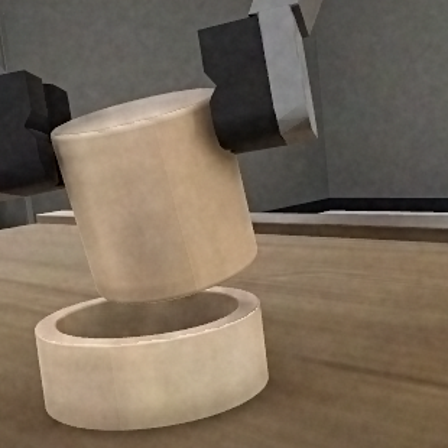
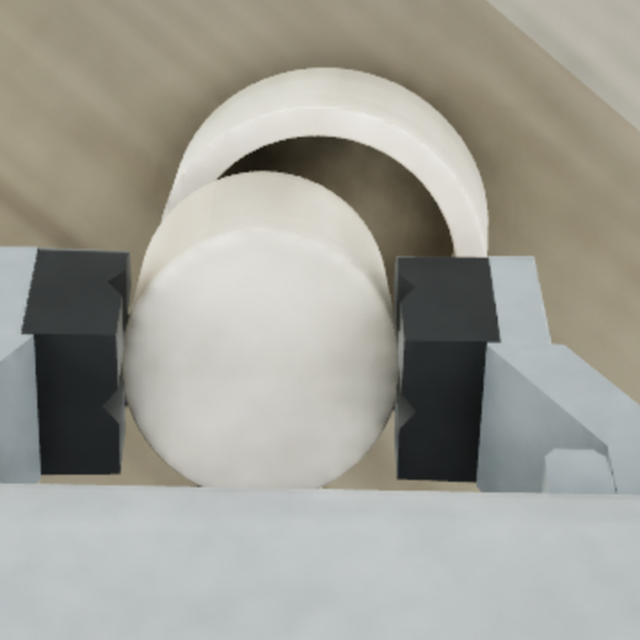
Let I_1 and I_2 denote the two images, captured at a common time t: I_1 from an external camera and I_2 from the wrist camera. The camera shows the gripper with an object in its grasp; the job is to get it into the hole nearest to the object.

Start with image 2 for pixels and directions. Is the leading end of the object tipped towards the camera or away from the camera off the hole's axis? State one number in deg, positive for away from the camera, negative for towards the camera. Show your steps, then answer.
If it were straight, the object would be seen about 26° from end-on
It's seen about 16° from end-on
Its back end leans 26 - 16 = 10° towards the camera, so its leading end points away from the camera
Answer: 10
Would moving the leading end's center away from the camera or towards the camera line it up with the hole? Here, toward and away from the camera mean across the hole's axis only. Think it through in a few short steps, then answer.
Image 2: leading end at [263, 291], hole at [320, 263]
Image 1: leading end at [178, 270], hole at [148, 312]
Let g be the gap along the axis, d the offset away from image 2's camera, and s the offset to the right in image 2
s ≈ -6.0 mm
In image 2 it looks 4.4 mm out along the axis: 0.43 g + 0.9 d + 0.03 s = 4.4
In image 1 it looks 6.8 mm out along the axis: 0.98 g + 0.2 d + 0.1 s = 6.8
Solving: g = 7.2 mm, d = 1.6 mm
Answer: towards
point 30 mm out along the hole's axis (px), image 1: [127, 144]
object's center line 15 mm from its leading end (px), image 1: [156, 189]
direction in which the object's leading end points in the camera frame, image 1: [0.22, 0.92, 0.32]
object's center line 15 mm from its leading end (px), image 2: [262, 328]
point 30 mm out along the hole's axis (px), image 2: [297, 383]
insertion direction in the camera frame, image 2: [0.10, -0.28, 0.95]
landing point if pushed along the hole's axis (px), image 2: [269, 265]
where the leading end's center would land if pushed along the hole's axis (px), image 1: [182, 309]
